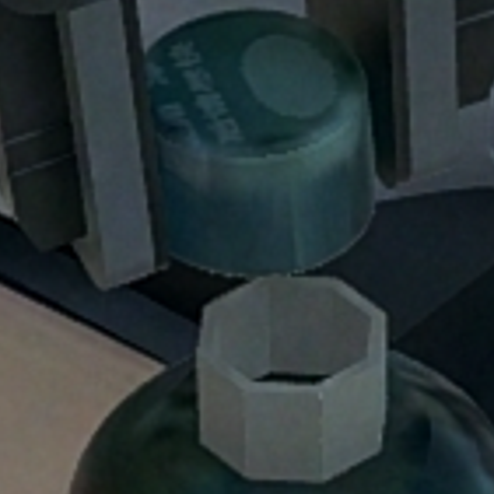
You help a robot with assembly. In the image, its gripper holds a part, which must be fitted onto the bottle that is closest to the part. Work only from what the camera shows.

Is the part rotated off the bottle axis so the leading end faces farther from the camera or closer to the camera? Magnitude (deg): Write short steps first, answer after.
If it were straight, the part would be seen about 52° from end-on
It's seen about 50° from end-on
Its tail end leans 52 - 50 = 2° closer to the camera, so its leading end points farther from the camera
Answer: 2° farther
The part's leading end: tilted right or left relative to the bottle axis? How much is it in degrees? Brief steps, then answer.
Leading end at [258, 203]
10 mm back along its center line: [251, 123]
If it were straight, that would be at [256, 121]
The difference has a component of 4.5 px left
At about 10.32 px/mm, that's 4.5 / 10.32 = 0.4 mm
Its tail end leans asin(0.4 / 10) = 2° that way, so its leading end points right
Answer: 2° right
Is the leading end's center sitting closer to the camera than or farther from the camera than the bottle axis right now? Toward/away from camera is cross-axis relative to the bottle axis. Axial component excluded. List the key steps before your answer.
Leading end at [258, 203], bottle at [291, 333]
Gap along the axis ≈ 17.7 mm
Pushed straight on, it lands at [263, 341]
Its miss has a component of 7.2 px closer to the camera
Scale that way ≈ 6.29 px/mm
Offset = 7.2 / 6.29 = 1.1 mm
Answer: closer
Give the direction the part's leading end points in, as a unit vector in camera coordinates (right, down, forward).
[0.09, 0.70, 0.70]
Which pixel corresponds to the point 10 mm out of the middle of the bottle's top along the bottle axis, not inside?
[289, 256]
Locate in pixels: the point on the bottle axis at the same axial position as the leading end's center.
[287, 195]
